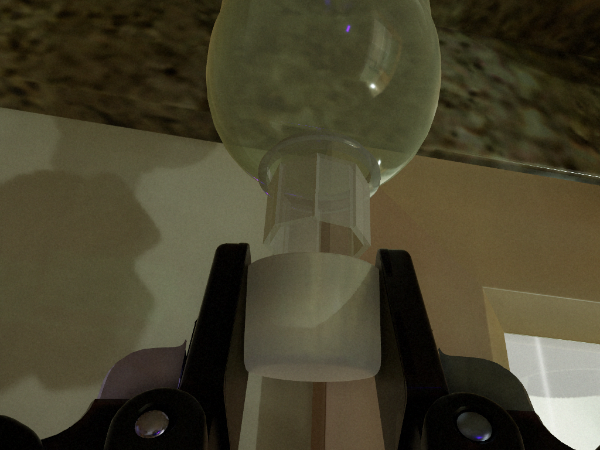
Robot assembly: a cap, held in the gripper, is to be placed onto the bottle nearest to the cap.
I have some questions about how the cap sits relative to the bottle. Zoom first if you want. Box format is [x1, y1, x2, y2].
[190, 190, 420, 420]
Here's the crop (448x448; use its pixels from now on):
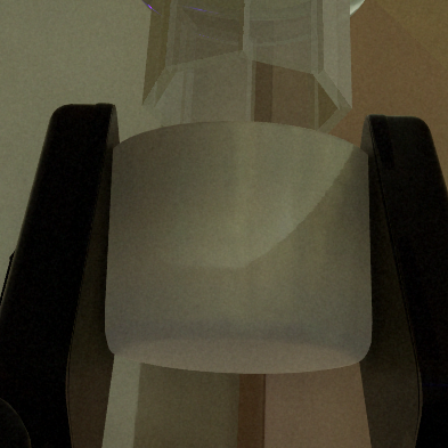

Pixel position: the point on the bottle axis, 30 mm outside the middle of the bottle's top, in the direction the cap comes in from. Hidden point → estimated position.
(235, 387)

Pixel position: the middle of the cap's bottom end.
(240, 168)

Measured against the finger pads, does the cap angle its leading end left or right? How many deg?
1° right

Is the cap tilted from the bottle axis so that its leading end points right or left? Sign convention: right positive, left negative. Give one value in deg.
-1

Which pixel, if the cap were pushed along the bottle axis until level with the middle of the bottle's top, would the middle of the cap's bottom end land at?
(242, 106)

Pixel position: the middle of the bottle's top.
(246, 107)

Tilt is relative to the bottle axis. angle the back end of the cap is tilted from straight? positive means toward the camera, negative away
-8°

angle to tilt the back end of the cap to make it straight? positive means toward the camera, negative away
+8°

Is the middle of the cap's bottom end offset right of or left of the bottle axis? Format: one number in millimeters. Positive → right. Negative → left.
0

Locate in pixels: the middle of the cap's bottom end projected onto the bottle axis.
(243, 168)

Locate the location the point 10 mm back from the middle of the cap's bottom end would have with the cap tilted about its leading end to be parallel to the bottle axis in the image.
(236, 258)

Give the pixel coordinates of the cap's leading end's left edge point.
(107, 163)
